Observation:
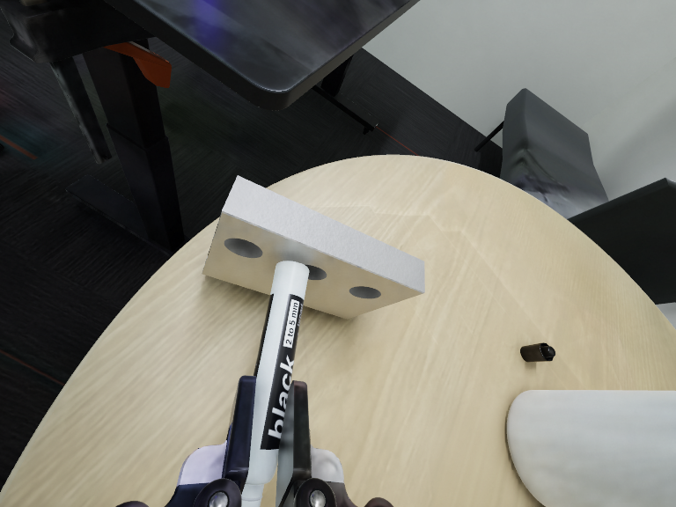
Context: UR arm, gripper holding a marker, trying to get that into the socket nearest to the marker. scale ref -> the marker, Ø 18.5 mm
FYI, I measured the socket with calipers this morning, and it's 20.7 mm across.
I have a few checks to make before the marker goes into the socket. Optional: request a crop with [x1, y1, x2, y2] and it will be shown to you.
[150, 160, 390, 400]
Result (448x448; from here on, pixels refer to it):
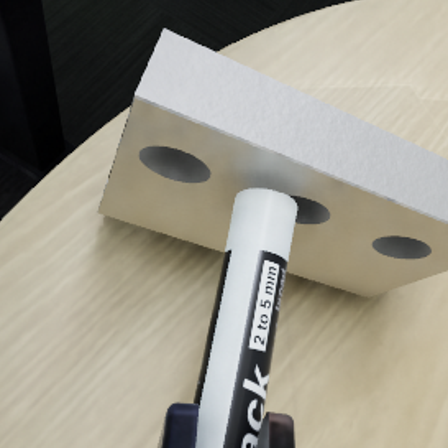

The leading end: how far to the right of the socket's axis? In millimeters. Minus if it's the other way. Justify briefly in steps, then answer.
Leading end at [266, 201], socket at [298, 210]
Gap along the axis ≈ 3.7 mm
Pushed straight in, it lands at [269, 190]
Its miss has a component of 32.5 px to the left
Scale that way ≈ 3.25 px/mm
Offset = 32.5 / 3.25 = 10.0 mm
Answer: -10.0

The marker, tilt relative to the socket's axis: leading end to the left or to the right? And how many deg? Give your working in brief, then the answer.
Leading end at [266, 201]
50 mm back along its center line: [233, 382]
If it were straight, that would be at [221, 380]
The difference has a component of 11.6 px to the right
At about 4.04 px/mm, that's 11.6 / 4.04 = 2.9 mm
Its back end leans asin(2.9 / 50) = 3° that way, so its leading end points to the left
Answer: Left, 3°

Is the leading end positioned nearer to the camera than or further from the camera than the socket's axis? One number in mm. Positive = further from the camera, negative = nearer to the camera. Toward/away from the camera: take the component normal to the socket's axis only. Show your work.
Leading end at [266, 201], socket at [298, 210]
Gap along the axis ≈ 3.7 mm
Pushed straight in, it lands at [269, 190]
Its miss has a component of 12.9 px nearer to the camera
Scale that way ≈ 1.36 px/mm
Offset = 12.9 / 1.36 = 9.5 mm
Answer: -9.5

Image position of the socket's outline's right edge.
[330, 217]

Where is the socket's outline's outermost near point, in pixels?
[302, 197]

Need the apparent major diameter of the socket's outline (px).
65 px

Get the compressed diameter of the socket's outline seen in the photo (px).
27 px

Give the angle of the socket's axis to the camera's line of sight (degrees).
66°

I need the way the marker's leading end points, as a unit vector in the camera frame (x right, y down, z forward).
[0.09, -0.88, 0.47]

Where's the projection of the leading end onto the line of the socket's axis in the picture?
[296, 221]
